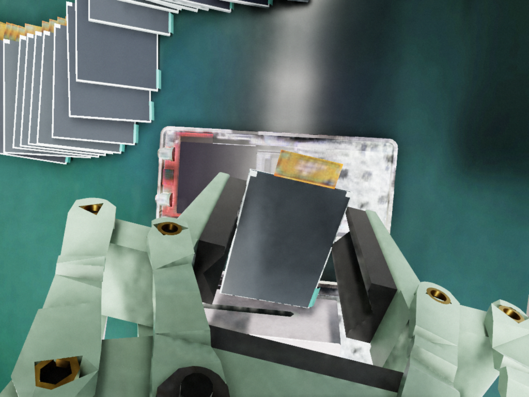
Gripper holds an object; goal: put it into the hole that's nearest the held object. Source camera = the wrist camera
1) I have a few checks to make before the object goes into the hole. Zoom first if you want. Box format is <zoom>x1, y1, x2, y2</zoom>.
<zoom>140, 107, 430, 397</zoom>
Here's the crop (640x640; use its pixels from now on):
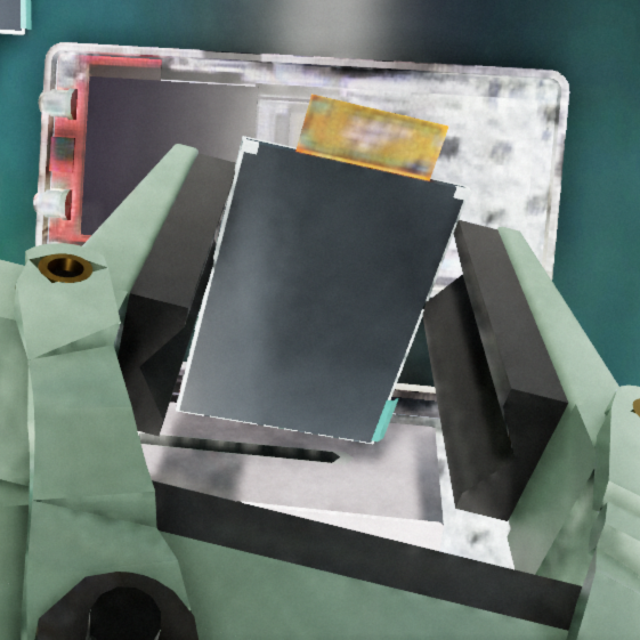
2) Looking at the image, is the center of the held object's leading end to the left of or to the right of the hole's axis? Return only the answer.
Right
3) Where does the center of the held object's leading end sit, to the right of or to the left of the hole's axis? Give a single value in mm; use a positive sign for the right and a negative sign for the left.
9.2
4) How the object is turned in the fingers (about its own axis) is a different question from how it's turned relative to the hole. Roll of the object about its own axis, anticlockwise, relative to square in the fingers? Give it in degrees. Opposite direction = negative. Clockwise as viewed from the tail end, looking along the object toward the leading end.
7
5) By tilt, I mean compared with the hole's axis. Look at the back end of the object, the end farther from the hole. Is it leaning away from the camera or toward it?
Away
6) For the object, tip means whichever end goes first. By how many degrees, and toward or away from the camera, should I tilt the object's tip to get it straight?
5 degrees, away from the camera.
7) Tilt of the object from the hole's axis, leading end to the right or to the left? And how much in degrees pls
Left, 13°
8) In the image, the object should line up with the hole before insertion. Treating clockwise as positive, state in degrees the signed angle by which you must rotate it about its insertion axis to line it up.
+9°
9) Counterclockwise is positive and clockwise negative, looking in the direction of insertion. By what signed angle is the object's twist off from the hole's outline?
+9°
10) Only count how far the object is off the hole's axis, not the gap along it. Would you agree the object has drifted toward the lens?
Yes
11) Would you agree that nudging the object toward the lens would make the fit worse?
Yes
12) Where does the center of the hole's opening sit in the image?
(237, 447)
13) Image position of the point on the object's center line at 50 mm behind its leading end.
(344, 217)
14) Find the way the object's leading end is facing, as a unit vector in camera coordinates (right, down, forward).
[-0.23, 0.89, 0.39]
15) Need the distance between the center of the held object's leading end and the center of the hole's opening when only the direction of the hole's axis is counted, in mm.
10.6 mm
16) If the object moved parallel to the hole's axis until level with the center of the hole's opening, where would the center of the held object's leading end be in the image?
(279, 463)
